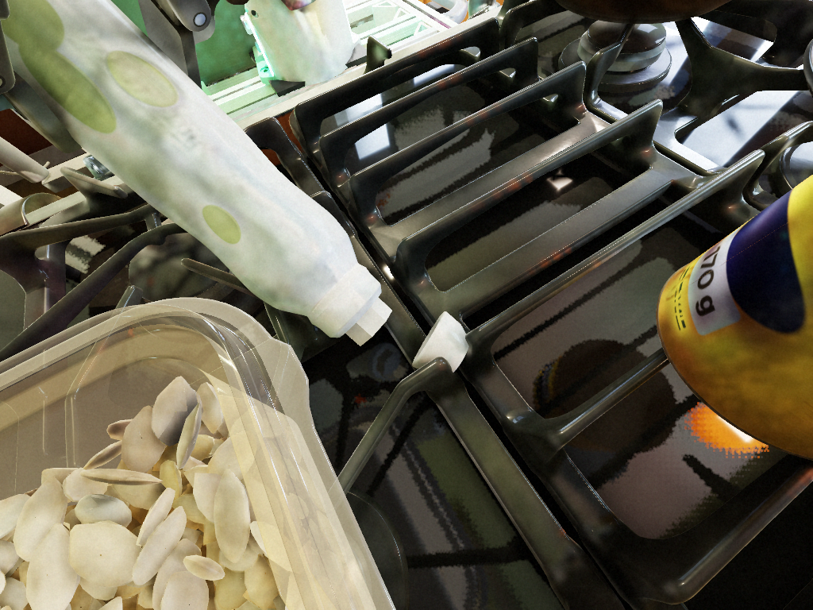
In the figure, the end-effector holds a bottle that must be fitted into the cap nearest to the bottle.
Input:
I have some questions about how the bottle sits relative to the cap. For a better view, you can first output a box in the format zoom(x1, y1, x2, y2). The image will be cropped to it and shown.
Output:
zoom(240, 220, 510, 490)
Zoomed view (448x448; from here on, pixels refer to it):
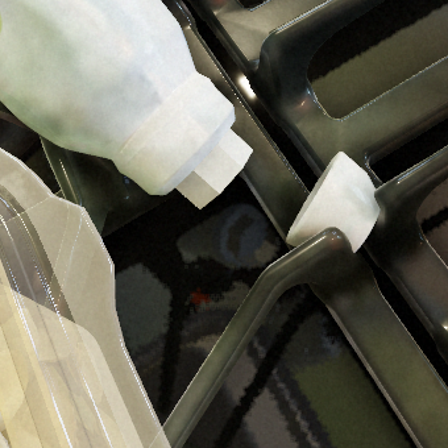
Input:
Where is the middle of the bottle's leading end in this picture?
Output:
(224, 178)
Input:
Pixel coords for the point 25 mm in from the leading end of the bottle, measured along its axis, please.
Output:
(165, 124)
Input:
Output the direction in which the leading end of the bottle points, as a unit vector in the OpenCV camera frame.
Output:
[0.71, 0.68, 0.19]
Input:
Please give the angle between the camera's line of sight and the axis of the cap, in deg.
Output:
87
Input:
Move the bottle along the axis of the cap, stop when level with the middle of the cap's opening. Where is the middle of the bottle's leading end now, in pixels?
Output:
(294, 221)
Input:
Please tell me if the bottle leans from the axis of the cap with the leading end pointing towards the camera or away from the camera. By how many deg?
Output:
16° away
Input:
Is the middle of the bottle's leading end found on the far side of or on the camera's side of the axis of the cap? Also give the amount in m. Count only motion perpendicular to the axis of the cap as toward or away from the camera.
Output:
Hard to tell from this view: probably between 0.0030 m to the camera's side and 0.0210 m to the far side. A closer look or another angle would help.
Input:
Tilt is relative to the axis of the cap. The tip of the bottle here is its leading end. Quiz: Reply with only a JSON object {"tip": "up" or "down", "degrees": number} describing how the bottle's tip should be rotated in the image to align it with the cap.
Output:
{"tip": "up", "degrees": 11}
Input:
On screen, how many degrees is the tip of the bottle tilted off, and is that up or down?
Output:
11°, down
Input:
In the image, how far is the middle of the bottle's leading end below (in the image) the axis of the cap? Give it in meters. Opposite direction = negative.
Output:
0.0097
